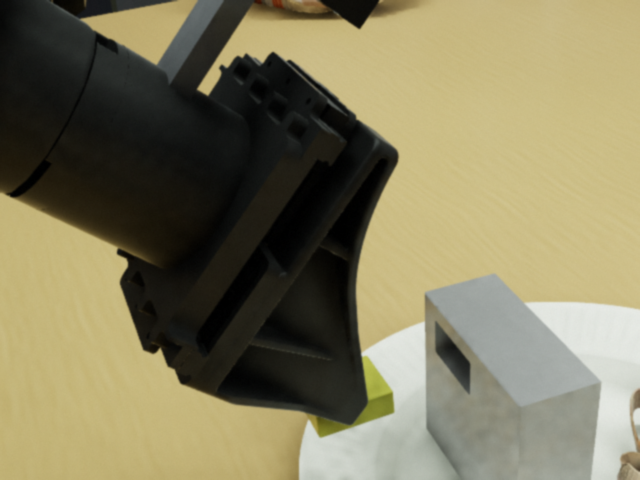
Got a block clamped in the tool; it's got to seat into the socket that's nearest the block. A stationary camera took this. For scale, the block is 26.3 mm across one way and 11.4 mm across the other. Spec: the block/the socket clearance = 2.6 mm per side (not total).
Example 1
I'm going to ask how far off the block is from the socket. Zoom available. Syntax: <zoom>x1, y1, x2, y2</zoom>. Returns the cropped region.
<zoom>330, 280, 510, 460</zoom>
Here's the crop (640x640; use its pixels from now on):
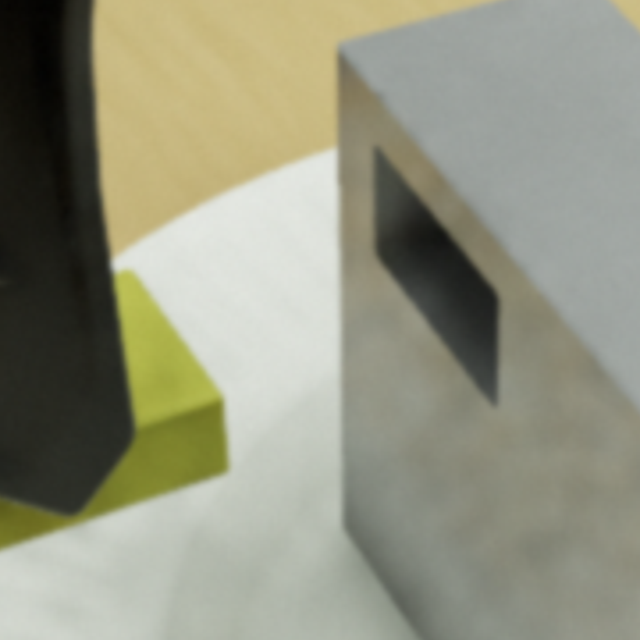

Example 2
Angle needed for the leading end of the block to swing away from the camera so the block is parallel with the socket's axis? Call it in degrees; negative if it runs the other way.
1

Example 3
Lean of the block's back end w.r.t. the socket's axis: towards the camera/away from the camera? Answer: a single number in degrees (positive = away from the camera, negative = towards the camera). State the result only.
1

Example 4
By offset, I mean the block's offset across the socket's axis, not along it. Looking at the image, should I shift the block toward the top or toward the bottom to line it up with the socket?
Shift it toward the top of the image.

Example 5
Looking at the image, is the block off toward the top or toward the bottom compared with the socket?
It's off toward the bottom of the image.

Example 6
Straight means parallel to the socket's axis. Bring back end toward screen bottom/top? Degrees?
Toward screen top, 2°

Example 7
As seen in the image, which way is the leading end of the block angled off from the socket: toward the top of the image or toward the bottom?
top
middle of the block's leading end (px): (181, 367)
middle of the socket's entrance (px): (434, 274)
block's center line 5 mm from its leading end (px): (140, 380)
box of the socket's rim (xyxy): [374, 141, 499, 412]
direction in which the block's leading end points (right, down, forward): [0.93, -0.26, 0.25]
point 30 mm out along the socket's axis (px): (194, 343)
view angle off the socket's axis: 69 degrees
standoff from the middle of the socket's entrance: 32 mm
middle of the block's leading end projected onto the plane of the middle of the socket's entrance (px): (439, 292)
